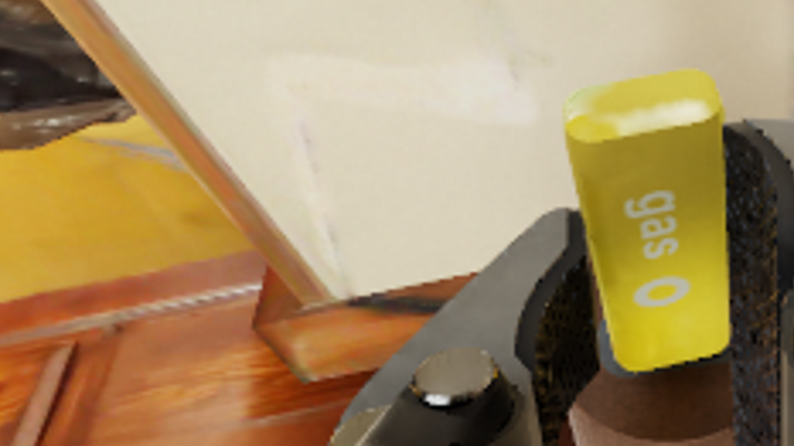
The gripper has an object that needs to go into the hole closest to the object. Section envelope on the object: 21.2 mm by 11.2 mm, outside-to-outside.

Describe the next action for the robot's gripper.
Swing the object's rear end 4° farther from the camera, pivoting on its leading end. Twist it 4° clockwise, as seen from its rear end. Shift the object 0.0026 m farther from the camera. Then push it straight in.
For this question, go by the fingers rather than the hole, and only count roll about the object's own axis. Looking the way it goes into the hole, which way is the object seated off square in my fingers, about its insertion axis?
Counterclockwise
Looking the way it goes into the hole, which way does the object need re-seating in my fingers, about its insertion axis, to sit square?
Clockwise
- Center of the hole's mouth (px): (672, 334)
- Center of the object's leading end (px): (671, 341)
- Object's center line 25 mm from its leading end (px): (661, 261)
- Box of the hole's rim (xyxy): [611, 302, 734, 369]
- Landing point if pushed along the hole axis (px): (672, 346)
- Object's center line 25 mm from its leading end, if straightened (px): (664, 253)
